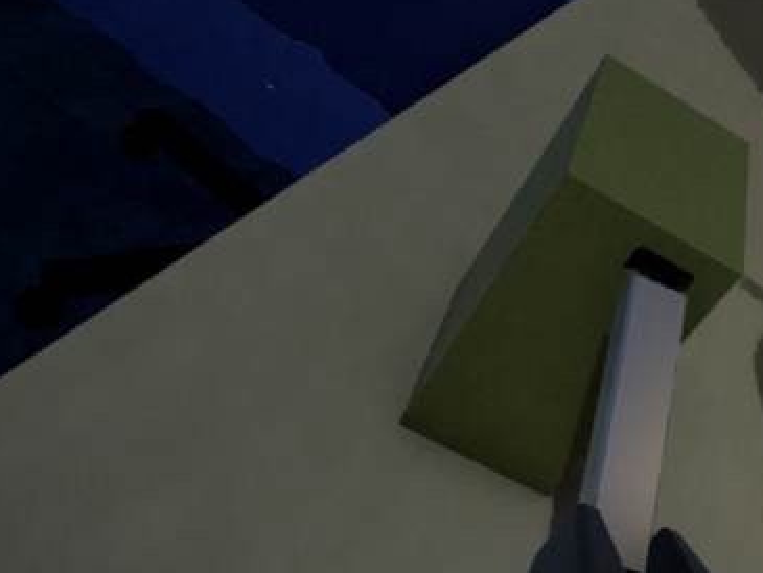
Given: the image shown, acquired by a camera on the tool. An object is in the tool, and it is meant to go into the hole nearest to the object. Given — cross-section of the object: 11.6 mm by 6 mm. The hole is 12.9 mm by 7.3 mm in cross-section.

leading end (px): (654, 292)
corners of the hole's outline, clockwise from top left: (639, 243), (696, 277), (675, 302), (619, 269)
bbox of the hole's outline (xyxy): [619, 243, 696, 302]
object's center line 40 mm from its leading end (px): (620, 492)
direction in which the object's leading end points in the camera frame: [0.15, -0.84, 0.52]
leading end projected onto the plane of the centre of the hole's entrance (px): (657, 272)
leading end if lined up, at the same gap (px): (654, 293)

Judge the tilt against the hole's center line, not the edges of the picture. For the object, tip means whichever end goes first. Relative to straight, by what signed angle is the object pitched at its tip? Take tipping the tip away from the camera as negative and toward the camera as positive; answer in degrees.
+20°

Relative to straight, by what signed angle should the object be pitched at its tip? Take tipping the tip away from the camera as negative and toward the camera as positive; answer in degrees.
-20°

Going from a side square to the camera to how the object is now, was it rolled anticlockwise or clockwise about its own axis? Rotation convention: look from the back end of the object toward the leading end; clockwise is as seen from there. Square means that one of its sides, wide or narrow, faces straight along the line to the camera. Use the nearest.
clockwise
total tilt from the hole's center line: 20 degrees
